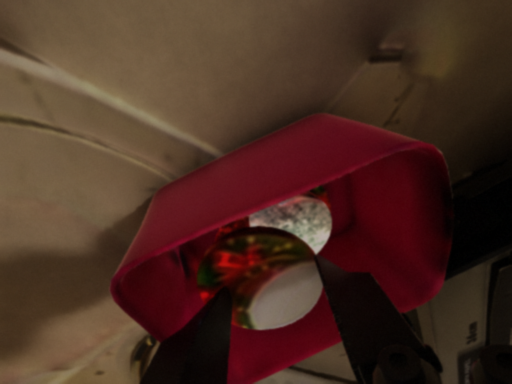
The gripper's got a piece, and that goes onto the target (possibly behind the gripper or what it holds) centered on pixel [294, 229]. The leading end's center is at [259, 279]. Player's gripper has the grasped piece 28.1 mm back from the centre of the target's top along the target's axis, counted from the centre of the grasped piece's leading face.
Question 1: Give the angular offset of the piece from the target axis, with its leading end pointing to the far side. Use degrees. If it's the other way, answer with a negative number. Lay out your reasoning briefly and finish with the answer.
Leading end at [259, 279]
10 mm back along its center line: [259, 297]
If it were straight, that would be at [264, 298]
The difference has a component of 2.9 px to the near side
At about 1.67 px/mm, that's 2.9 / 1.67 = 1.7 mm
Its rear end leans asin(1.7 / 10) = 10° that way, so its leading end points to the far side
Answer: 10
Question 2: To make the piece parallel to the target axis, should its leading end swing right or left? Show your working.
Leading end at [259, 279]
10 mm back along its center line: [259, 297]
If it were straight, that would be at [264, 298]
The difference has a component of 4.1 px left
At about 2.53 px/mm, that's 4.1 / 2.53 = 1.6 mm
Its rear end leans asin(1.6 / 10) = 9° that way, so its leading end points right
Answer: left
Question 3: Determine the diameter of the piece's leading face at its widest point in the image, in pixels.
124 px
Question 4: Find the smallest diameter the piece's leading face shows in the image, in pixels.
98 px
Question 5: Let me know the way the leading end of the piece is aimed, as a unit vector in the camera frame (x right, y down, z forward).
[0.02, -0.39, 0.92]
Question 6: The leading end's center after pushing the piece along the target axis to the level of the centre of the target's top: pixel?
[248, 237]
